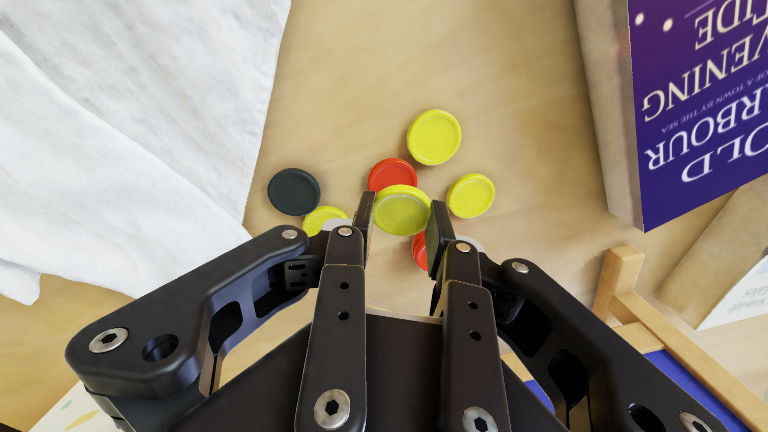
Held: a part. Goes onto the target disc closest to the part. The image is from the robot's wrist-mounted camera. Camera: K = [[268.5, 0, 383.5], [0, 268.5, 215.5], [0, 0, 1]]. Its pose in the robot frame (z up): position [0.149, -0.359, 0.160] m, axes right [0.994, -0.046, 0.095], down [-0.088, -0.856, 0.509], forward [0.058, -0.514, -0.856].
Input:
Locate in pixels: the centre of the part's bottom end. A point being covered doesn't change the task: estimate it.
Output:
(401, 208)
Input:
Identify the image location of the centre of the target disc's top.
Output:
(392, 184)
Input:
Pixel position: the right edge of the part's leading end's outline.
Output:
(431, 204)
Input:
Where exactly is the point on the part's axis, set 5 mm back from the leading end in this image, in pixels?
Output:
(401, 214)
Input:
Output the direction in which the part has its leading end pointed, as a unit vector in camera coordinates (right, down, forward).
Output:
[0.10, -0.67, 0.74]
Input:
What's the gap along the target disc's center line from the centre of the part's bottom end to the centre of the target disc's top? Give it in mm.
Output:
31.2 mm
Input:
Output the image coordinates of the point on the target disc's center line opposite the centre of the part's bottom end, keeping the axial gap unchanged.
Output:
(400, 209)
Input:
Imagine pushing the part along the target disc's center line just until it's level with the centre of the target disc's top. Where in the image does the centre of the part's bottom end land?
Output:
(394, 184)
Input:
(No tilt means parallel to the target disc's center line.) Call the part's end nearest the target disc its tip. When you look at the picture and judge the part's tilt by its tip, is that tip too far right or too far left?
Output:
The tip is too far right.
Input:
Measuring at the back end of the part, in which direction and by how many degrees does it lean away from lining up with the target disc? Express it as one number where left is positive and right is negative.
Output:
+14°
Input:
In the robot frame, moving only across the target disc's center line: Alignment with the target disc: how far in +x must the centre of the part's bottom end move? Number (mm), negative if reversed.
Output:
-0.8
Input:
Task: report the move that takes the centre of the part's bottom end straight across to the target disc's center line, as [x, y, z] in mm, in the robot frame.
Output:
[-0.8, -0.2, 0.0]
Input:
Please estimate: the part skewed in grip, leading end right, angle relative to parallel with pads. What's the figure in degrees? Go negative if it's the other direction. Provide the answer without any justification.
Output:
0
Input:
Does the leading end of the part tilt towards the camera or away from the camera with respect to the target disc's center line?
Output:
Towards
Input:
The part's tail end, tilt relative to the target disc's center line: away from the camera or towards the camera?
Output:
Away
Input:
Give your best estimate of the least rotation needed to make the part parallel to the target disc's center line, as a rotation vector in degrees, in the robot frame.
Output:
[-11, 12, 0]
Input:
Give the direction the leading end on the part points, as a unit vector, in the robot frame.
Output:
[0.20, 0.19, -0.96]
